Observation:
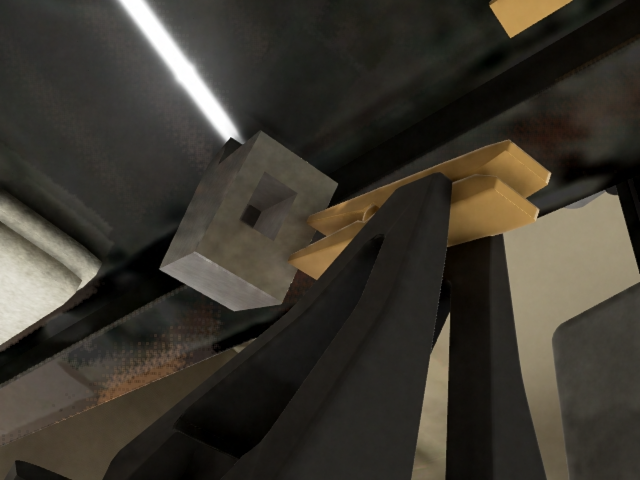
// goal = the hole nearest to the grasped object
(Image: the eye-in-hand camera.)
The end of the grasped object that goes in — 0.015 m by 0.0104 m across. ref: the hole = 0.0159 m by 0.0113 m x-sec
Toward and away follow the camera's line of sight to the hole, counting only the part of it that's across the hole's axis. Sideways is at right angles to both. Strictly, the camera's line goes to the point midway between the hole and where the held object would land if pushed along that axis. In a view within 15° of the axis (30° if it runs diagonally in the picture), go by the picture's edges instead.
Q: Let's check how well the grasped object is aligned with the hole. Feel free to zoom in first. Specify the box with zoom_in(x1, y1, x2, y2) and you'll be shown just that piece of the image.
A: zoom_in(150, 110, 410, 370)
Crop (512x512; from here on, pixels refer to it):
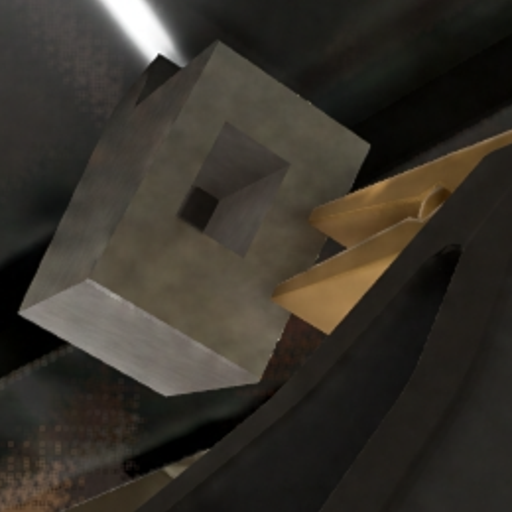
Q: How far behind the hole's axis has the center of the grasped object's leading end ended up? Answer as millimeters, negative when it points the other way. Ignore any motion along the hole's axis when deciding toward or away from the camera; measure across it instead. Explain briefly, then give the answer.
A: Leading end at [321, 272], hole at [234, 189]
Gap along the axis ≈ 0.5 mm
Pushed straight in, it lands at [320, 272]
Its miss has a component of 48.0 px away from the viewer
Scale that way ≈ 6.36 px/mm
Offset = 48.0 / 6.36 = 7.5 mm
Answer: 7.5
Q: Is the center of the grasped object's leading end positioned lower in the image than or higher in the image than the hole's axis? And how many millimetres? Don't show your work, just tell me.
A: 15.3 mm lower
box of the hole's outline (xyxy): [175, 120, 290, 258]
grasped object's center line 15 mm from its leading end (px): [372, 255]
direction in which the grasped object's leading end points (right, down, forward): [-0.45, 0.15, 0.88]
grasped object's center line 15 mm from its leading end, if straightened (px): [373, 255]
